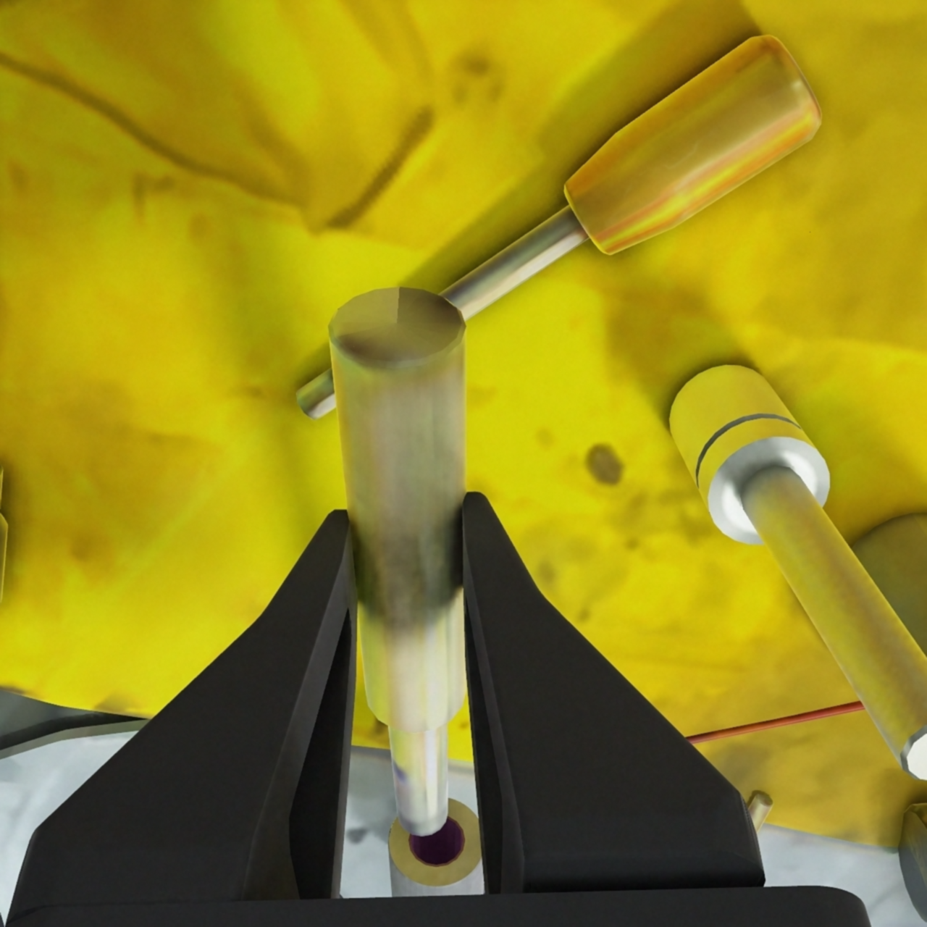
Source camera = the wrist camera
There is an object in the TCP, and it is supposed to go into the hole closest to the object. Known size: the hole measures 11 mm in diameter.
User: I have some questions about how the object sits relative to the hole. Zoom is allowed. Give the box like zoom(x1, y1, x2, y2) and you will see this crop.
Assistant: zoom(310, 657, 580, 927)
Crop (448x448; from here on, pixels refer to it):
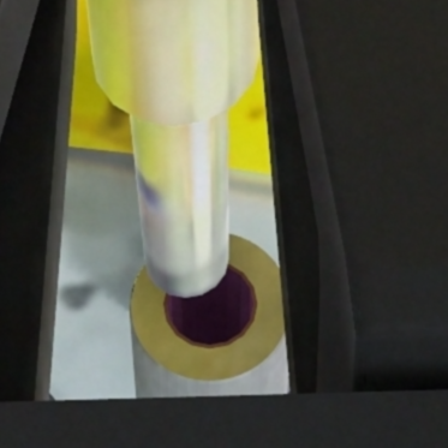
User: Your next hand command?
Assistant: Shift the object 3 mm right and 6 mm to the far side. Then push it straight in.
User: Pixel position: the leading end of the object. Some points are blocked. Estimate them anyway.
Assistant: (186, 261)
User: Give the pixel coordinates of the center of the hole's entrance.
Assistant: (210, 303)
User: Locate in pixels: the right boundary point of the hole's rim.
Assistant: (253, 302)
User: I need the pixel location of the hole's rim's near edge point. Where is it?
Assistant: (211, 344)
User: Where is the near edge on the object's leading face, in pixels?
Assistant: (187, 300)
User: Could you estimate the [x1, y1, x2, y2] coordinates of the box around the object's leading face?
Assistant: [144, 223, 228, 300]
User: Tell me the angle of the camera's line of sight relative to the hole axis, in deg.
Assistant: 28°
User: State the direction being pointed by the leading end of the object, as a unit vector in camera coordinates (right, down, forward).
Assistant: [0.00, 0.74, 0.67]
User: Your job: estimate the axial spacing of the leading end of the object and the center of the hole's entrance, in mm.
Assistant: 22 mm
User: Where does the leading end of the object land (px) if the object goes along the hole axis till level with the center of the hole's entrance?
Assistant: (189, 350)
